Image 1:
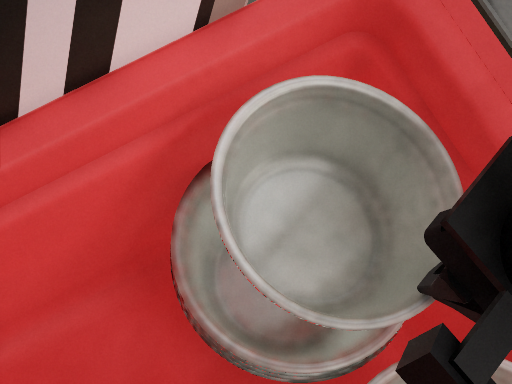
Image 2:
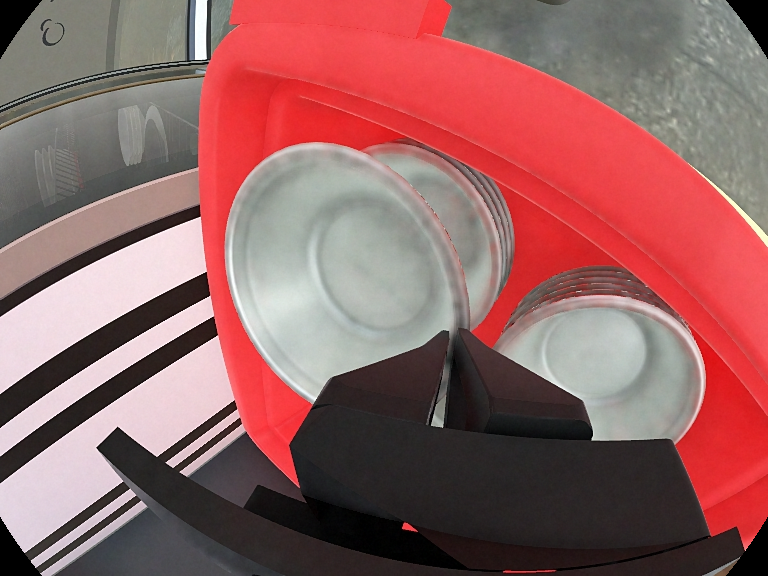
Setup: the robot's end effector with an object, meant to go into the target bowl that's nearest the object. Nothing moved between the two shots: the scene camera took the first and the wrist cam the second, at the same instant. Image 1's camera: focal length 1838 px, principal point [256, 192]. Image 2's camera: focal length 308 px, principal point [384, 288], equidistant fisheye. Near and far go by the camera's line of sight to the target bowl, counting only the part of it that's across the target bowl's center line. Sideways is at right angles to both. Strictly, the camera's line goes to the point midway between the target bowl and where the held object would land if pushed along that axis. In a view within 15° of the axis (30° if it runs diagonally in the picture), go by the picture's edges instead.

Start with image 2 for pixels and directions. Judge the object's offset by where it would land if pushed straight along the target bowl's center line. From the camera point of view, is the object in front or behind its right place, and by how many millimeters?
In front, 1.0 mm
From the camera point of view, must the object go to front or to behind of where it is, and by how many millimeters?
To behind, 1.0 mm
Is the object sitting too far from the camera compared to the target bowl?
No
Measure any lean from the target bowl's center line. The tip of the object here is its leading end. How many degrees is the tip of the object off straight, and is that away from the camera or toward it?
9.5°, away from the camera
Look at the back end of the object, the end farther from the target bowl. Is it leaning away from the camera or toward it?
Toward it
